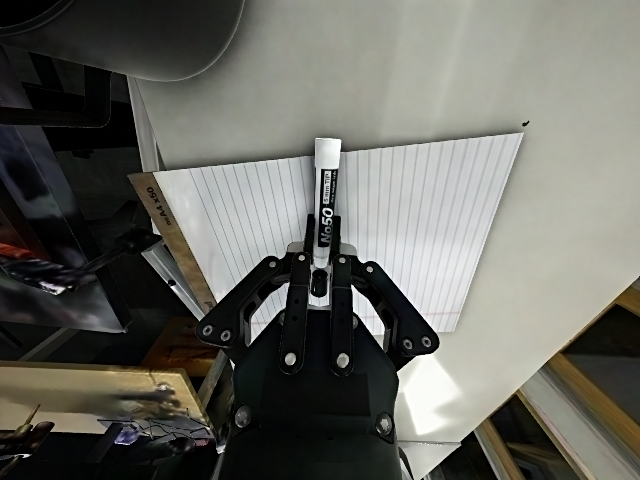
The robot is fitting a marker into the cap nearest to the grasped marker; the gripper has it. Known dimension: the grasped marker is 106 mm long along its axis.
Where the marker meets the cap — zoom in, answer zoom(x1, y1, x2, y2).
zoom(270, 190, 370, 290)
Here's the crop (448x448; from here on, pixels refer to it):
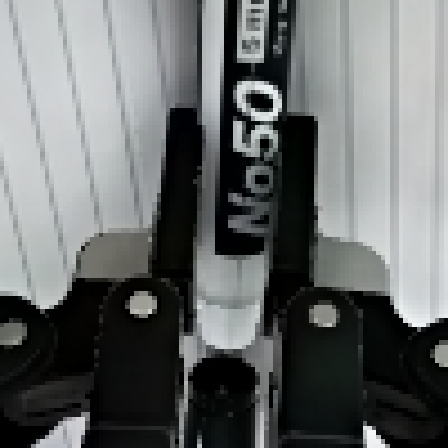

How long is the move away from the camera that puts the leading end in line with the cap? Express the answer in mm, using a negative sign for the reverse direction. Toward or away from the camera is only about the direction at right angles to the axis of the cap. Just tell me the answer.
-1.7

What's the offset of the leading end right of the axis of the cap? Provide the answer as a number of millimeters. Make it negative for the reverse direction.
+0.2

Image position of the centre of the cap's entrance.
[223, 376]

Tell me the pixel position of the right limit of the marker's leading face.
[256, 334]

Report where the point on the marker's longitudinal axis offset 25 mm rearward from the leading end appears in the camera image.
[233, 232]

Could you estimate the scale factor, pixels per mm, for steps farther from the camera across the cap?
2.9

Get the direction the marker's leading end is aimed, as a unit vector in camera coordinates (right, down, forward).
[-0.05, 0.86, 0.51]

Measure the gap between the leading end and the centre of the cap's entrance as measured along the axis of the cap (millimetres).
10.5

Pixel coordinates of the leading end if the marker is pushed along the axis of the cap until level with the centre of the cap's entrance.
[225, 371]

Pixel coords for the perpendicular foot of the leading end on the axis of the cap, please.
[226, 337]
